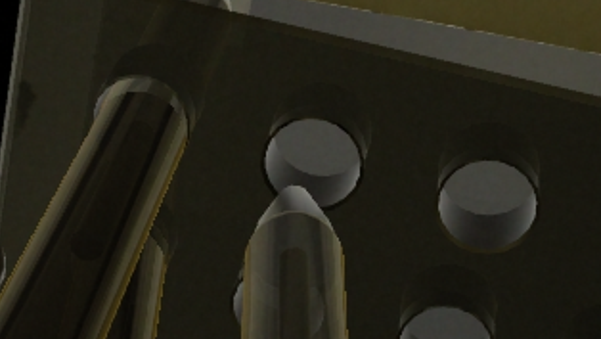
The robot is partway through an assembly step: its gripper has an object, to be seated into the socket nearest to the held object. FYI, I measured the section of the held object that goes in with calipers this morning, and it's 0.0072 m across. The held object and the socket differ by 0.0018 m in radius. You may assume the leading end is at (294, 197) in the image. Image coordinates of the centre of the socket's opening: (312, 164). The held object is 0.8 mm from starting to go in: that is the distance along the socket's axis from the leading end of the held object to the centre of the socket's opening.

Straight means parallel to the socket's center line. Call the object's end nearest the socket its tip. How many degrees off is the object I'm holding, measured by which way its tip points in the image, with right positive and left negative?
-6°
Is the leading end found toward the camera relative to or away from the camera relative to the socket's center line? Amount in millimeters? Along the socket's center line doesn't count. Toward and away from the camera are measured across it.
4 mm away
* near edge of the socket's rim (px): (324, 121)
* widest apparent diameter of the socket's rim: 95 px
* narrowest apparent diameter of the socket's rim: 88 px
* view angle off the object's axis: 23°
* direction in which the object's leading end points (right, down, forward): [0.05, -0.46, 0.89]
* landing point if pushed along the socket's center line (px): (294, 194)
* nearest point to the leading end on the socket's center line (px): (311, 167)
